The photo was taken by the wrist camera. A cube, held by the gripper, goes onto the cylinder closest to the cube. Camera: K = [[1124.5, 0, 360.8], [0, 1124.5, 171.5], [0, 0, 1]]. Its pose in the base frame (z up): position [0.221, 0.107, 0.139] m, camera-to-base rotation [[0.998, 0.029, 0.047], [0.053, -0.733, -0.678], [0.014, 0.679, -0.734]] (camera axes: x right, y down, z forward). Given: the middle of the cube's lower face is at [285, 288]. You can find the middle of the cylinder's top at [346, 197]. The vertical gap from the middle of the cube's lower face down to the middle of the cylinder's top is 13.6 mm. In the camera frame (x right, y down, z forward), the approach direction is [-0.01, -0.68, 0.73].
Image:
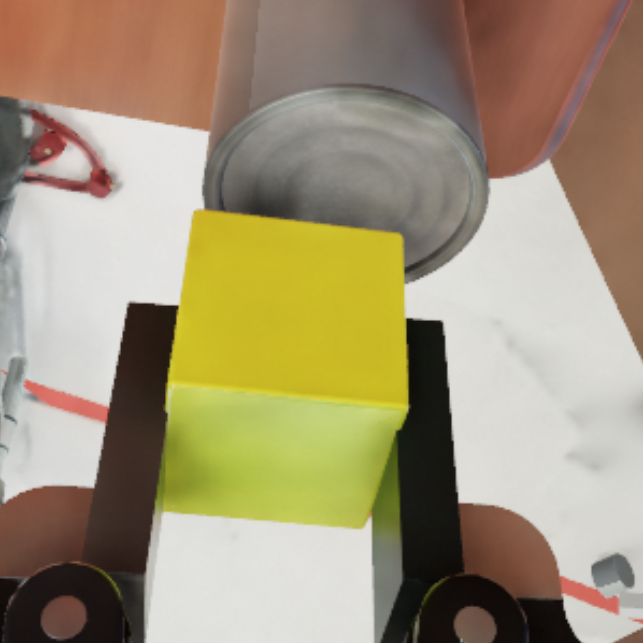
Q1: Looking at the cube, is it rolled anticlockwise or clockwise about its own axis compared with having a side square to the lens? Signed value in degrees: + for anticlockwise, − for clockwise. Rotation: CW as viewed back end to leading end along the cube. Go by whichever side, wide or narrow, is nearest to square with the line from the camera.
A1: -5
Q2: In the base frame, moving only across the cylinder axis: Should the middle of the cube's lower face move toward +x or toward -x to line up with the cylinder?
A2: +x
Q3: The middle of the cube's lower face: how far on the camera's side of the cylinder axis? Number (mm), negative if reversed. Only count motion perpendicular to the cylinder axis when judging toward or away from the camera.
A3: -5
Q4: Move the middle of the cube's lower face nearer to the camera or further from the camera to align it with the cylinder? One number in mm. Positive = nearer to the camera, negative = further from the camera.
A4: +5
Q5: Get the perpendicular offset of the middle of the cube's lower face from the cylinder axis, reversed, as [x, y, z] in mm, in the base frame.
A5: [8.6, 5.6, 0.0]
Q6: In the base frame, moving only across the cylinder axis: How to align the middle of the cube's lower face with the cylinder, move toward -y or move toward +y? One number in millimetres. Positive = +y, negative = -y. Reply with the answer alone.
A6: +6
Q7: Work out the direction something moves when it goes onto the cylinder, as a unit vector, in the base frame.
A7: [0.00, 0.00, -1.00]
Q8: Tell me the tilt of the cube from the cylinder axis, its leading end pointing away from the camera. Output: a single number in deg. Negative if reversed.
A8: -2
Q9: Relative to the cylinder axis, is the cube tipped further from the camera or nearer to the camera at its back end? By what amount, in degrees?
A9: Further, 2°
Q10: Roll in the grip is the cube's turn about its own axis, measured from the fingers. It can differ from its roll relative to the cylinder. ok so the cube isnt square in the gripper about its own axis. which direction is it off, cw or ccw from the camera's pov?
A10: cw
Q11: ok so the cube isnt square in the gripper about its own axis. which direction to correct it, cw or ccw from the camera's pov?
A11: ccw
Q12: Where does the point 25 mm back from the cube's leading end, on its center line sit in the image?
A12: [276, 438]
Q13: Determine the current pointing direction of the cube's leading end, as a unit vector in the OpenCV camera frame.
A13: [0.00, -0.70, 0.71]
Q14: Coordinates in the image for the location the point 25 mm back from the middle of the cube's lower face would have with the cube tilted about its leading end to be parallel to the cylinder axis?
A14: [278, 435]
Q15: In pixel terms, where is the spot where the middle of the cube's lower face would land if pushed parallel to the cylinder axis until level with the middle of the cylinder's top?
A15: [288, 221]
